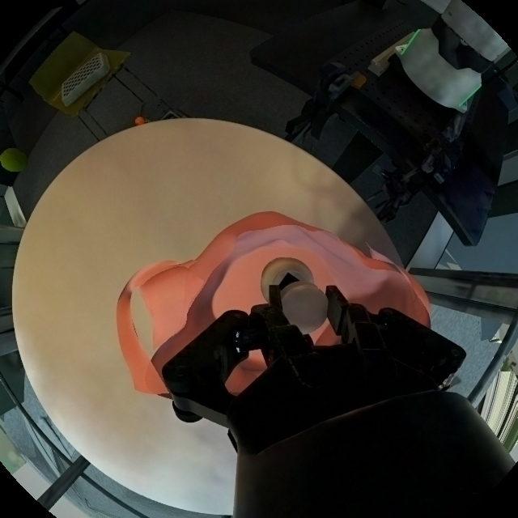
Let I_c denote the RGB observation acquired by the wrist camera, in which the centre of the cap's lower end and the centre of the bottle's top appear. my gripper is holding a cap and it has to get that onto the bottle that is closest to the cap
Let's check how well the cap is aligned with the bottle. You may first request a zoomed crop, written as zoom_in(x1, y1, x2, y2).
zoom_in(240, 260, 350, 370)
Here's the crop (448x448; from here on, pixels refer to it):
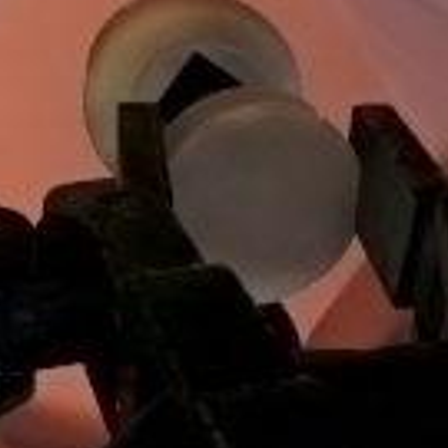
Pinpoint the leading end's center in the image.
(245, 185)
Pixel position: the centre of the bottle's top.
(205, 115)
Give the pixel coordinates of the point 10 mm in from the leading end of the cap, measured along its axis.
(258, 205)
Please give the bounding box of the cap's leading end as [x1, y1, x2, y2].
[142, 85, 342, 277]
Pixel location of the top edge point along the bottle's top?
(206, 46)
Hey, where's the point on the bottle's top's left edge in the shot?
(136, 115)
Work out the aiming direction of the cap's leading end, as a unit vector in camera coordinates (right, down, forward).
[-0.06, -0.17, 0.98]
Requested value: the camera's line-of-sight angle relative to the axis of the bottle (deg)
10.4
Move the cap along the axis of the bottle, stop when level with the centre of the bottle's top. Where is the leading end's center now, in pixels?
(221, 153)
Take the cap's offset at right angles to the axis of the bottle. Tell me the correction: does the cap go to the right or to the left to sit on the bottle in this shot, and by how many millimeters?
To the left, 3.6 millimeters
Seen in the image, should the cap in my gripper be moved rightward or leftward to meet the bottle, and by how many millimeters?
Leftward, 3.6 mm
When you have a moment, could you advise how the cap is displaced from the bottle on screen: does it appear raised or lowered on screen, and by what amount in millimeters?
Lowered, 8.7 mm
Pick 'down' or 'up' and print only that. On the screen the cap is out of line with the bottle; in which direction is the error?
down
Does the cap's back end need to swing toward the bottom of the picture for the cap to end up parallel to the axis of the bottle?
no
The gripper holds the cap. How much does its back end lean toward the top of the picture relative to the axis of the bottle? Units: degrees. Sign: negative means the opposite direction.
-9.2
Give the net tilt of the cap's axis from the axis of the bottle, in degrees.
10.4
